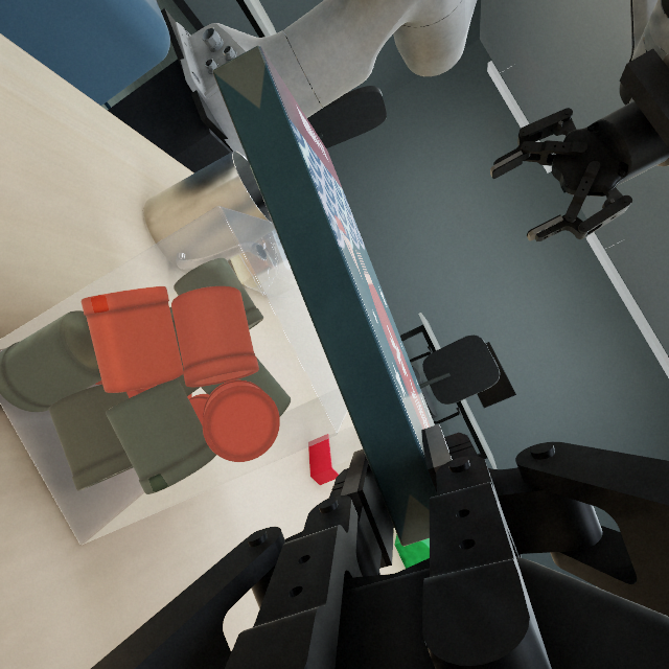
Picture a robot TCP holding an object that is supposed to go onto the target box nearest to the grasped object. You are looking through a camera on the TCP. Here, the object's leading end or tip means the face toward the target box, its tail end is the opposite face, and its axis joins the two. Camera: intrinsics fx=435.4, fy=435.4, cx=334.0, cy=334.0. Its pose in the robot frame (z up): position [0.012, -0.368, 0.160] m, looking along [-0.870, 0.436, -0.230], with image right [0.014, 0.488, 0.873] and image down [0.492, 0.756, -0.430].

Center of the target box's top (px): (308, 309)
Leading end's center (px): (336, 307)
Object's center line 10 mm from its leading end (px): (360, 298)
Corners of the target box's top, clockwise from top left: (217, 202), (289, 225), (365, 375), (338, 436)
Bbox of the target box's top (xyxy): [217, 202, 365, 436]
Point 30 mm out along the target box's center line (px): (374, 275)
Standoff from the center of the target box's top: 0.0114 m
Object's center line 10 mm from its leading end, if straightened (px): (359, 296)
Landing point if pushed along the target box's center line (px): (312, 320)
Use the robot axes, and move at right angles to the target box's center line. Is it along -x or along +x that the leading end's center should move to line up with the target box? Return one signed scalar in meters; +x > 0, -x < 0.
-0.0046
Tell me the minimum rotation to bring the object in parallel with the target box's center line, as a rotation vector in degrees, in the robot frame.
[5, -1, 0]
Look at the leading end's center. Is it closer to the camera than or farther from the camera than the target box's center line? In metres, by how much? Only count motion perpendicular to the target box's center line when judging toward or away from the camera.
0.0031 m closer
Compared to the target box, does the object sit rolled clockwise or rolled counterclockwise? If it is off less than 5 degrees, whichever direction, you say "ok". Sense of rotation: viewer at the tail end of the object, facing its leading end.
ok
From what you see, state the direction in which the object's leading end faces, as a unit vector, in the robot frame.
[-0.01, -0.09, -1.00]
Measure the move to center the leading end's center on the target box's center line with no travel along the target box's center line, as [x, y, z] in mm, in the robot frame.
[-4.6, -2.9, 0.0]
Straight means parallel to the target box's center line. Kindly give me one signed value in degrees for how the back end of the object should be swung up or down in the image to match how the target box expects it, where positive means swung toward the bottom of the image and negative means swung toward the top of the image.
-5°
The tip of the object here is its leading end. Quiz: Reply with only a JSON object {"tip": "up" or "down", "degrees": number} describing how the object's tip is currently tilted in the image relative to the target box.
{"tip": "up", "degrees": 5}
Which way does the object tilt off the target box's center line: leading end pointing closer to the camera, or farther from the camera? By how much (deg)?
1 degree closer
